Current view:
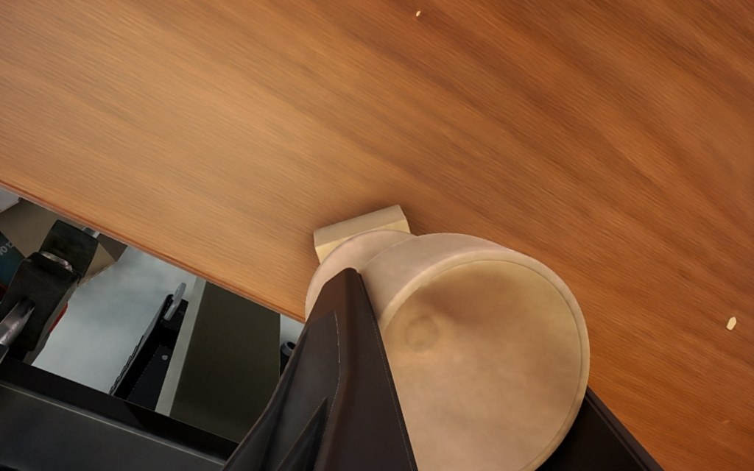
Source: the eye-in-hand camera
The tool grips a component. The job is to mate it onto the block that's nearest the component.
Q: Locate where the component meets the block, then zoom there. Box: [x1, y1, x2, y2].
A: [150, 61, 560, 471]
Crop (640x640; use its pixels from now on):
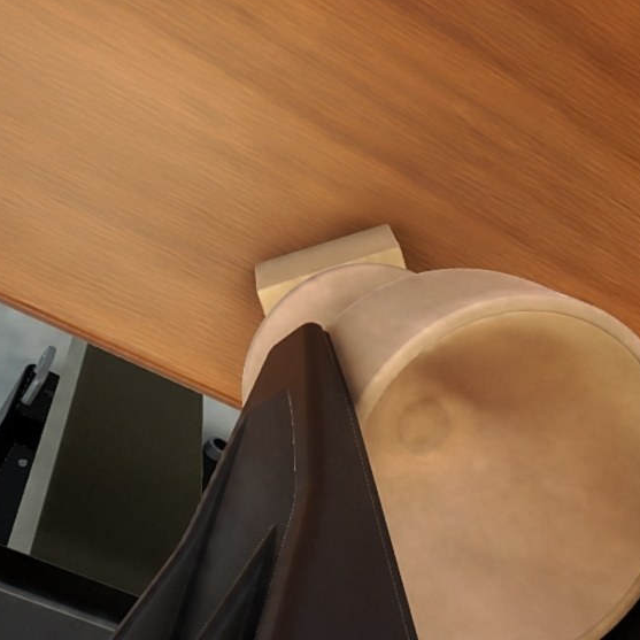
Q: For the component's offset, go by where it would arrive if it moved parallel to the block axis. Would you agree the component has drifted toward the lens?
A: Yes
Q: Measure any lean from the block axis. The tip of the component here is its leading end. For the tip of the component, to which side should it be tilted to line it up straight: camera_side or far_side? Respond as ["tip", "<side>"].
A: ["tip", "camera_side"]
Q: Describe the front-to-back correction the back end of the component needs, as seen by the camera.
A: Leaning away from the camera
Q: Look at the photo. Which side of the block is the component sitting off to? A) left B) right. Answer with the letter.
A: A
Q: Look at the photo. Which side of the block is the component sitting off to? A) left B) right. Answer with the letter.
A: A
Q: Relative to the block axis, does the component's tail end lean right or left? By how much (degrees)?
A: 14° right
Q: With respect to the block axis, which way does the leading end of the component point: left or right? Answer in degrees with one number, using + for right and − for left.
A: -14
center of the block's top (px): [348, 332]
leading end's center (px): [358, 381]
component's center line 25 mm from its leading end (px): [413, 420]
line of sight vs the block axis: 26°
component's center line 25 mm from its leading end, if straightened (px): [381, 459]
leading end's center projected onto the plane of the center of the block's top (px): [341, 320]
